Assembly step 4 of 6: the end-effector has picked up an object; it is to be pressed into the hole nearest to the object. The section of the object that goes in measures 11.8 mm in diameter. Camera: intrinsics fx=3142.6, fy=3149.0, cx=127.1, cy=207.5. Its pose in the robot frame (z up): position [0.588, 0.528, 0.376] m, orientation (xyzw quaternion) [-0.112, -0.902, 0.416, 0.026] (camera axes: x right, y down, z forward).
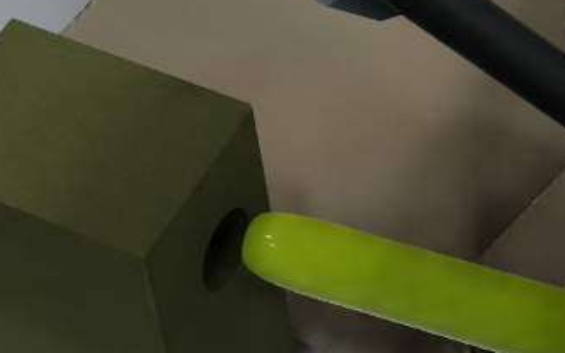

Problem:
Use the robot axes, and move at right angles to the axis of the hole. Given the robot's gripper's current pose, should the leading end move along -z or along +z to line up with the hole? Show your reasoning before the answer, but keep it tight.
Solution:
Move down in the image ≈ 2.9 mm, along [0.52, 0.51, -0.69]
Move farther from the camera ≈ 3.8 mm, along [-0.49, -0.48, -0.72]
z: 2.9 × -0.69 + 3.8 × -0.72 = -4.7 mm
Final answer: -z
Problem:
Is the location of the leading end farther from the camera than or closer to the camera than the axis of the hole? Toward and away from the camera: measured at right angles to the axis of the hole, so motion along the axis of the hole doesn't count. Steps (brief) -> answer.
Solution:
Leading end at (251, 239), hole at (225, 249)
Gap along the axis ≈ 5.1 mm
Pushed straight in, it lands at (223, 228)
Its miss has a component of 9.8 px closer to the camera
Scale that way ≈ 2.6 px/mm
Offset = 9.8 / 2.6 = 3.8 mm
Final answer: closer
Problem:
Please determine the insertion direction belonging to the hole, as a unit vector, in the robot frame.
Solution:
[0.70, -0.71, 0.00]
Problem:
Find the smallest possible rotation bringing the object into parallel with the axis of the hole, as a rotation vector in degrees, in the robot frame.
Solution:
[-1, -1, -5]
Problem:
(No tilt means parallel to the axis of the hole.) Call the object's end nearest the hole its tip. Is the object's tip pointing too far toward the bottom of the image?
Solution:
Yes
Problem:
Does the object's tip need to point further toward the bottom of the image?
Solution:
No
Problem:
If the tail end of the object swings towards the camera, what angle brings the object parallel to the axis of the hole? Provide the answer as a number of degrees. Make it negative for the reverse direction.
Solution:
+2
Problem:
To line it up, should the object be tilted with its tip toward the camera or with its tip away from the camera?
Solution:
Tilt it 2° with its tip away from the camera.
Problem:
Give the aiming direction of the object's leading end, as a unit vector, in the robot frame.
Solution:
[0.75, -0.66, -0.03]
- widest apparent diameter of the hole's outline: 89 px
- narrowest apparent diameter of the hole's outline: 36 px
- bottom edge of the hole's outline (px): (209, 291)
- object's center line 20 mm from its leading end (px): (369, 273)
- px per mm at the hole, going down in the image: 6.4
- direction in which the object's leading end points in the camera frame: [-0.88, -0.25, 0.40]
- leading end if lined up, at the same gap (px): (253, 260)
